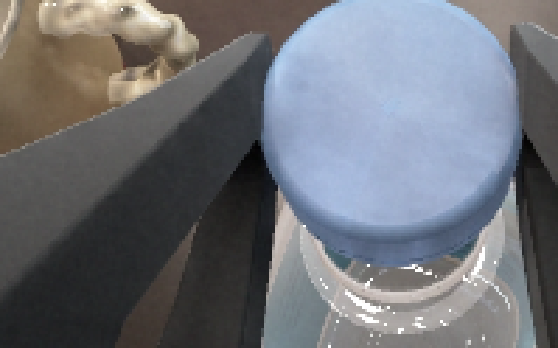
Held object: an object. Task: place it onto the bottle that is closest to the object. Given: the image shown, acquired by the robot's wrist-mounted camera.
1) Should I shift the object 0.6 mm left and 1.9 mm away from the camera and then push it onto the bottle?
Not yet. That move goes the wrong way. Tilt the object's upper end 3° away from the camera, pivoting on its bottom. Shift the object 0.6 mm left and 1.9 mm toward the camera. Then slide it straight on.

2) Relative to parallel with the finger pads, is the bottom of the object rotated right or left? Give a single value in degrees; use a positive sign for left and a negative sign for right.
0

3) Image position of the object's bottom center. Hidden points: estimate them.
(395, 146)

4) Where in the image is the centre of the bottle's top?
(397, 199)

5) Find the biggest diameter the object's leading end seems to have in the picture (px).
240

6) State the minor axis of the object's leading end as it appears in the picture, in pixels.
230

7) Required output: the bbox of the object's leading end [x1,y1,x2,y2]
[276, 35, 516, 268]

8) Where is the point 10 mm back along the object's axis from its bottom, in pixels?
(392, 122)

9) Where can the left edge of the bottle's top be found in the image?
(303, 211)

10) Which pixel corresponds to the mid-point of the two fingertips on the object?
(392, 71)

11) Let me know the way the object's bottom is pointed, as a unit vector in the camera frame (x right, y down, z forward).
[0.05, 0.39, 0.92]

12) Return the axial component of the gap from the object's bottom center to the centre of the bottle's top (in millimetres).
17.3

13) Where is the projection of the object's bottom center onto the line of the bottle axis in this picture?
(392, 161)

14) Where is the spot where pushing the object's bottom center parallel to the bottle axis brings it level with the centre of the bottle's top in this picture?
(400, 186)
